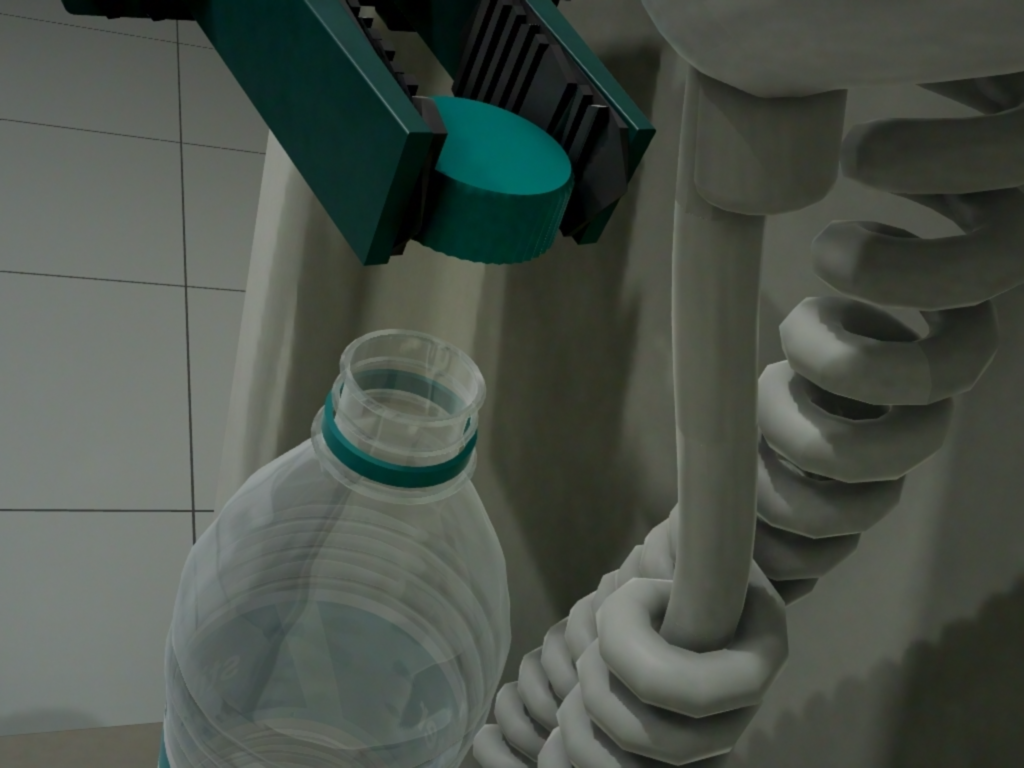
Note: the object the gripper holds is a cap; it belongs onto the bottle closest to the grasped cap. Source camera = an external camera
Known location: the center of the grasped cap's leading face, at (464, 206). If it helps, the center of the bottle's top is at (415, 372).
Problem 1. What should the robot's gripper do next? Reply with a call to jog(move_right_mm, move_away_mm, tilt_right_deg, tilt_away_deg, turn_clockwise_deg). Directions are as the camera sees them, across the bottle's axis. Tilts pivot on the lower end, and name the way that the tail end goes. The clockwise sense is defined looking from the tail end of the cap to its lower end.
jog(-0.4, 0.4, -1, 3, 0)
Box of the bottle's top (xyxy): [340, 327, 487, 420]
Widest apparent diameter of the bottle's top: 150 px
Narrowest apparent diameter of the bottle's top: 89 px
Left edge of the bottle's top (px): (341, 351)
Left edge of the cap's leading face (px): (370, 176)
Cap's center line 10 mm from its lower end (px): (480, 153)
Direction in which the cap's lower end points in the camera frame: [-0.29, 0.73, 0.61]
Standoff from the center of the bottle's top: 35.9 mm
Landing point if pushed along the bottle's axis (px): (417, 374)
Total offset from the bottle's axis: 0.6 mm
